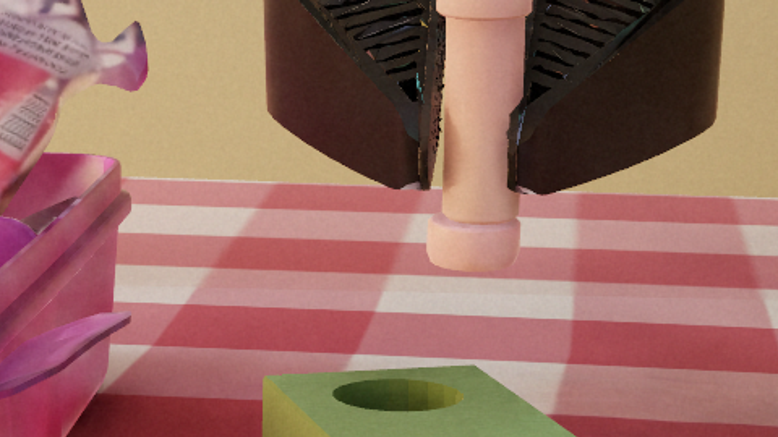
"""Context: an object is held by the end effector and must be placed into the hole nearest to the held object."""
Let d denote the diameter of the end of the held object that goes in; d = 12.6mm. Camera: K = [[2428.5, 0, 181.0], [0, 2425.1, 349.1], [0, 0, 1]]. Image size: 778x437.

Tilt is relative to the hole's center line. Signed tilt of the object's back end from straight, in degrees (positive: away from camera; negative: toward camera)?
-3°
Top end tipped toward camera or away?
toward
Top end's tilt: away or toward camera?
toward
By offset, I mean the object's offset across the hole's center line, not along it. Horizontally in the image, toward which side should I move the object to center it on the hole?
The left.
